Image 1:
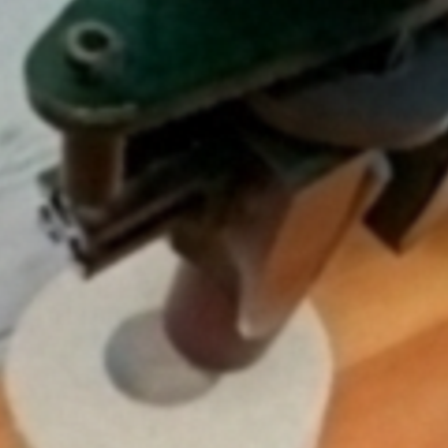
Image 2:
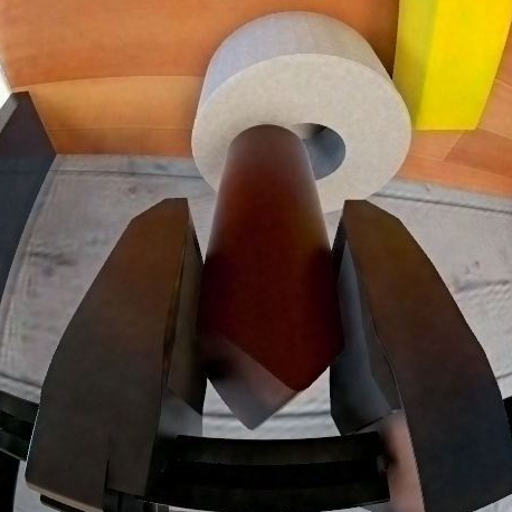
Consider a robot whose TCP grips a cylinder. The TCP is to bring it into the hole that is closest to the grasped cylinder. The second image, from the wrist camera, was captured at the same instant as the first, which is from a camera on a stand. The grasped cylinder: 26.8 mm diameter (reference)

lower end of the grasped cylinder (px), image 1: (218, 320)
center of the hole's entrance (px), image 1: (164, 354)
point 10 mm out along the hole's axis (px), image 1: (163, 328)
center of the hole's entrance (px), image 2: (304, 155)
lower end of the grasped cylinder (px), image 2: (267, 161)
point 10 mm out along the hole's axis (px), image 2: (307, 177)
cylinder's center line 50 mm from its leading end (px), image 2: (269, 289)
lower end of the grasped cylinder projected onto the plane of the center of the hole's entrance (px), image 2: (266, 147)
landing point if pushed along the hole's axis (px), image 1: (217, 337)

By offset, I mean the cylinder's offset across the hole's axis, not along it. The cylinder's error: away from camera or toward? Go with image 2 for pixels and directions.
Toward the camera.

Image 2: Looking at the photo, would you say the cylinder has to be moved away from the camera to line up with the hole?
Yes

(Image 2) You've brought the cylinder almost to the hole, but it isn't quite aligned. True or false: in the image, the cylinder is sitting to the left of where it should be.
True

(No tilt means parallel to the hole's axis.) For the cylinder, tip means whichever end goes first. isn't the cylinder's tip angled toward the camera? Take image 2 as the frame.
no

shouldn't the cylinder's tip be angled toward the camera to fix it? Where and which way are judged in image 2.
yes

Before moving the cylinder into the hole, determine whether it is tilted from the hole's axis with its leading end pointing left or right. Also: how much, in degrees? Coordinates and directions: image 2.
left, 1°
